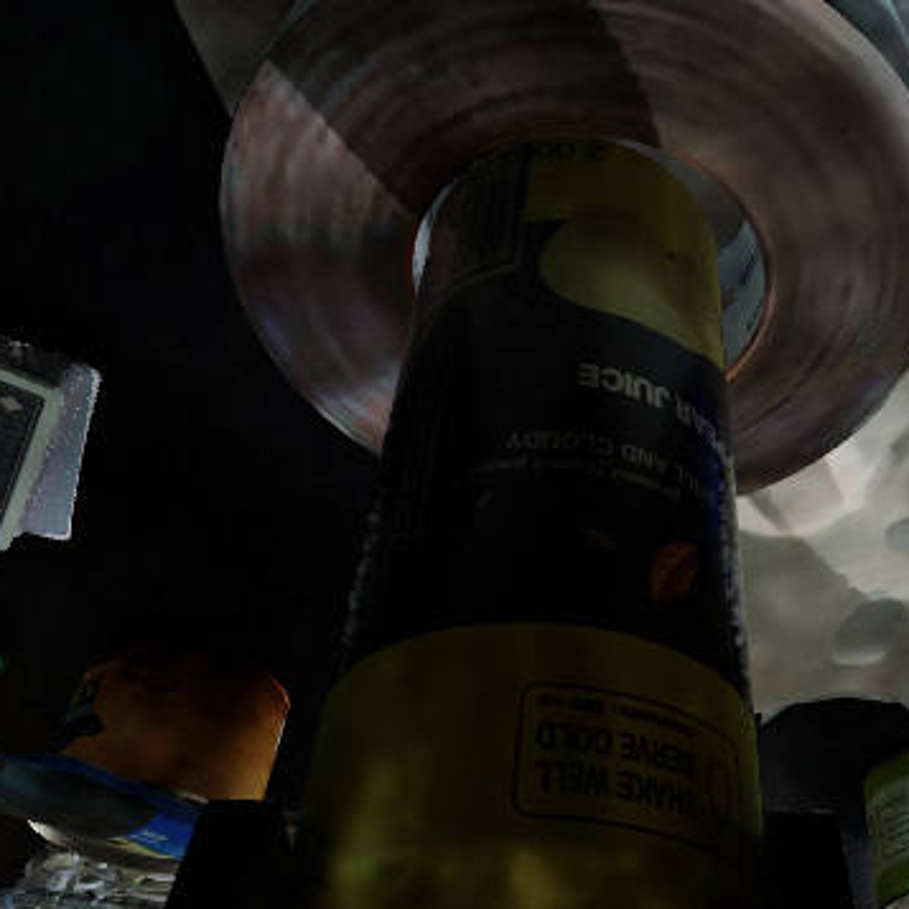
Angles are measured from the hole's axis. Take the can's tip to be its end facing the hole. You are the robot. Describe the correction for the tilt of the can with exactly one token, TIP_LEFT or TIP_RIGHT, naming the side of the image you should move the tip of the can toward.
TIP_RIGHT
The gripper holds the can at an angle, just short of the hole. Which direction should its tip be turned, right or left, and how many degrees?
Right, 1.7 degrees
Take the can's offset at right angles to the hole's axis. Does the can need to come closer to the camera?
No.
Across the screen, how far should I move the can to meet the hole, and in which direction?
3.8 mm to the right
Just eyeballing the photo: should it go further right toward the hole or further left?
It should go further right.
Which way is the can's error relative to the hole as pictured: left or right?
Left
